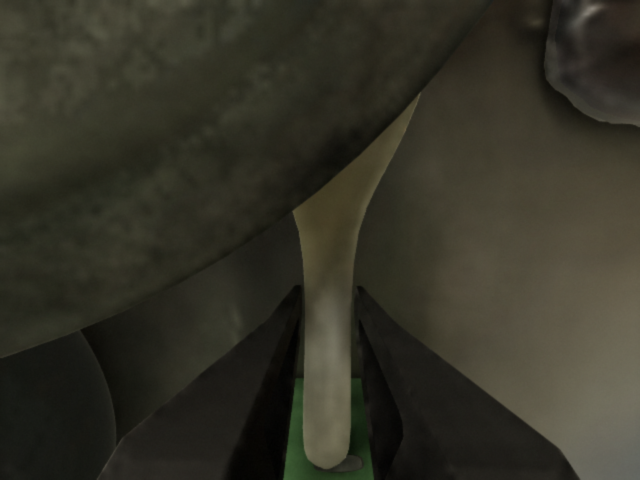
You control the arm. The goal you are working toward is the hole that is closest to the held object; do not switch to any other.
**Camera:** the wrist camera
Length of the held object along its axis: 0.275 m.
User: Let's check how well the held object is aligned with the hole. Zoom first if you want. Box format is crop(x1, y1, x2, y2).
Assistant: crop(220, 250, 450, 480)
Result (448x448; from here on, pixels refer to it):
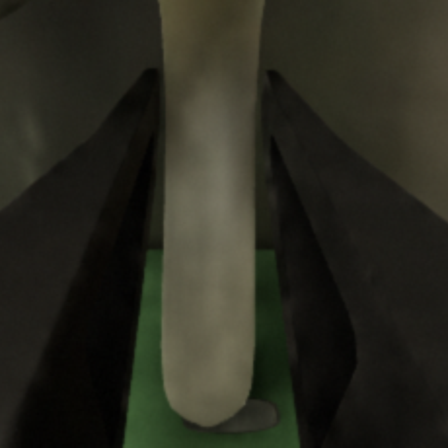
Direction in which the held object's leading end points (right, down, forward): [0.00, 0.97, 0.24]
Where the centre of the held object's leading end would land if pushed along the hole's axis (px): (207, 413)
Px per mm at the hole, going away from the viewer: 3.7

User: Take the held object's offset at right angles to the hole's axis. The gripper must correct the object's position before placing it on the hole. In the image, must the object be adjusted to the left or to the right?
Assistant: To the right

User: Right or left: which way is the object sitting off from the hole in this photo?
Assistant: left
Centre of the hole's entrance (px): (231, 414)
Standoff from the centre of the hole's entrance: 1 mm

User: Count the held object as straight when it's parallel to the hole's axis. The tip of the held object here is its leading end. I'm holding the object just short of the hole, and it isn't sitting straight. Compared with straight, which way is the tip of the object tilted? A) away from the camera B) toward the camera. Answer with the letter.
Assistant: A

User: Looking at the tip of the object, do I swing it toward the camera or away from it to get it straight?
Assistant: Toward
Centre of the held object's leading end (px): (207, 410)
